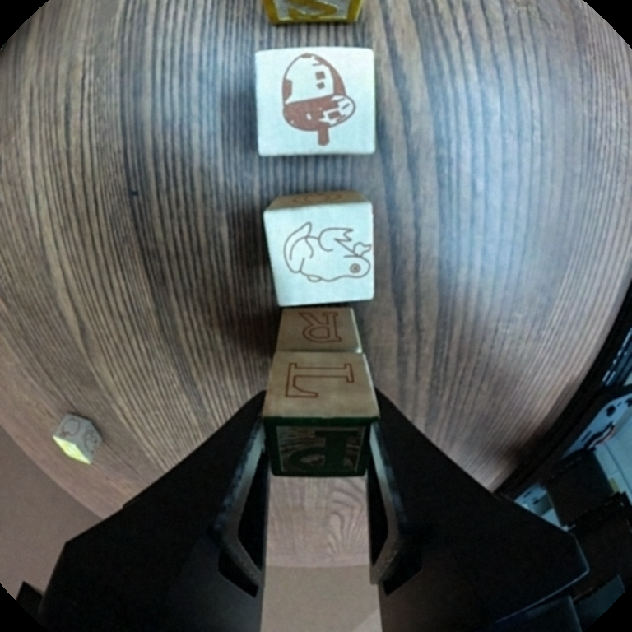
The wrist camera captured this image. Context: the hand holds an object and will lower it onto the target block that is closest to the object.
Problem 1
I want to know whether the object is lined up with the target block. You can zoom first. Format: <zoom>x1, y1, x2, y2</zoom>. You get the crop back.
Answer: <zoom>220, 320, 390, 490</zoom>
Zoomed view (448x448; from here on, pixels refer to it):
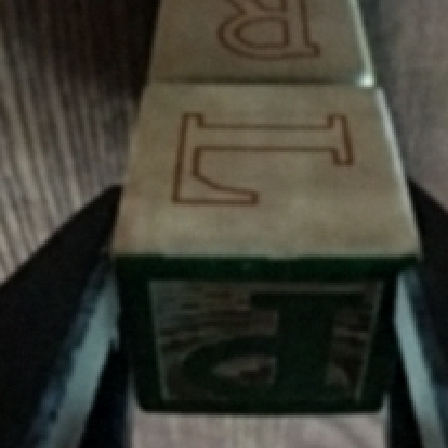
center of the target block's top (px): (260, 164)
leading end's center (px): (261, 171)
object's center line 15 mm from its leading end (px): (262, 252)
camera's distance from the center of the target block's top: 10.6 cm
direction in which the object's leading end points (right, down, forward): [0.00, -0.45, 0.89]
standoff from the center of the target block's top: 3 mm
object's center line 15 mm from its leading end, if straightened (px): (262, 259)
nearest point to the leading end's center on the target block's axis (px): (260, 180)
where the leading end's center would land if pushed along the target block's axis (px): (261, 155)

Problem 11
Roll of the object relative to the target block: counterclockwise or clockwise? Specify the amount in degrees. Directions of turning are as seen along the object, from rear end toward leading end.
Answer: 1.1° clockwise

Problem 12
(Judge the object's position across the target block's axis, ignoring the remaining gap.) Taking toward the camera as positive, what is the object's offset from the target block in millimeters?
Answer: 2 mm

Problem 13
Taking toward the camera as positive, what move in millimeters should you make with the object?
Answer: -2 mm

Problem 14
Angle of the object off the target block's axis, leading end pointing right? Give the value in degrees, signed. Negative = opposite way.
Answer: 0.0

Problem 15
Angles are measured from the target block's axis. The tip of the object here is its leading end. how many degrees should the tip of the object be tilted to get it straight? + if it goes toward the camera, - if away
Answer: +5.3°

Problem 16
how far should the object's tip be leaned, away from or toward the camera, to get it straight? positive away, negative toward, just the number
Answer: -5.3°

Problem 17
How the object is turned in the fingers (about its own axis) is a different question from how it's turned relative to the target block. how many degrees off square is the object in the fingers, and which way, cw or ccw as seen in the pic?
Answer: 1.7° cw

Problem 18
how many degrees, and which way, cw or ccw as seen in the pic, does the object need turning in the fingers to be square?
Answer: 1.7° ccw
